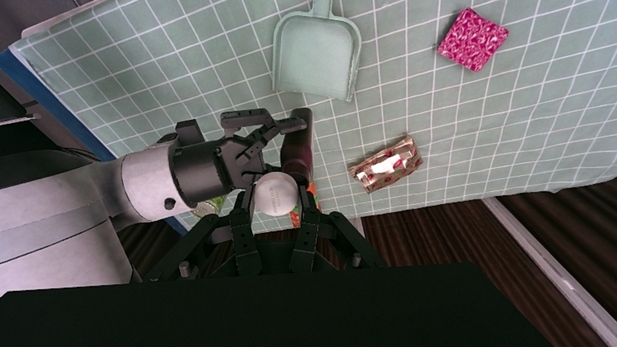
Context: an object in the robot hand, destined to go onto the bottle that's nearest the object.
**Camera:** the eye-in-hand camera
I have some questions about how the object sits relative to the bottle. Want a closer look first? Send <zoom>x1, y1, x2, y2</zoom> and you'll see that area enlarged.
<zoom>210, 100, 330, 220</zoom>
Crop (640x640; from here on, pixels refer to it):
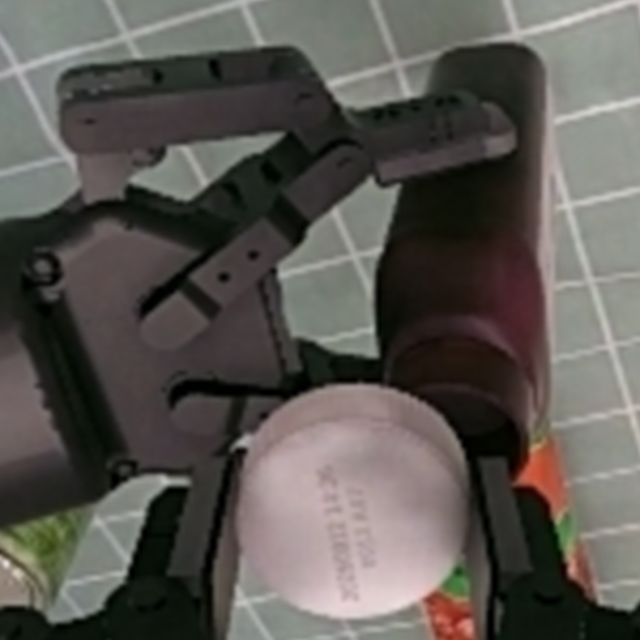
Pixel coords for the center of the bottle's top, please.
(451, 445)
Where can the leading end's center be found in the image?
(356, 481)
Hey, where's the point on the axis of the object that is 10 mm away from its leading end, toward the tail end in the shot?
(355, 511)
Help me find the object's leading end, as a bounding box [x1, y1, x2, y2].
[241, 382, 467, 572]
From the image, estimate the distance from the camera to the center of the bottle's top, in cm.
24.7 cm
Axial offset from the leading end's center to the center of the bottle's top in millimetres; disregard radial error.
34 mm
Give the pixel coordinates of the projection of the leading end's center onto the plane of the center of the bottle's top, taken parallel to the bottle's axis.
(379, 372)
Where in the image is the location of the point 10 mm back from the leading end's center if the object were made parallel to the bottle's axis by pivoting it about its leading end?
(348, 519)
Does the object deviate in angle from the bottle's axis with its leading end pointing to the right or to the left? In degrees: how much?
Left, 6°
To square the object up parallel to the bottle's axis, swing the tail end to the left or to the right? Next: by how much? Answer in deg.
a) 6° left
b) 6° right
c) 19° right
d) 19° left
a
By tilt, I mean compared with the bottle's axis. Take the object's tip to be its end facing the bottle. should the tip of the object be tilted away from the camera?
no
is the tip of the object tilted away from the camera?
yes
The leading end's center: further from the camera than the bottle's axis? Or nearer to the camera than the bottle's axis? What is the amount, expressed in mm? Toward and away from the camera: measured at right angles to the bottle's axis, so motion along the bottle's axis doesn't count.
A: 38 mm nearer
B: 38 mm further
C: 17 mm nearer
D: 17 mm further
C
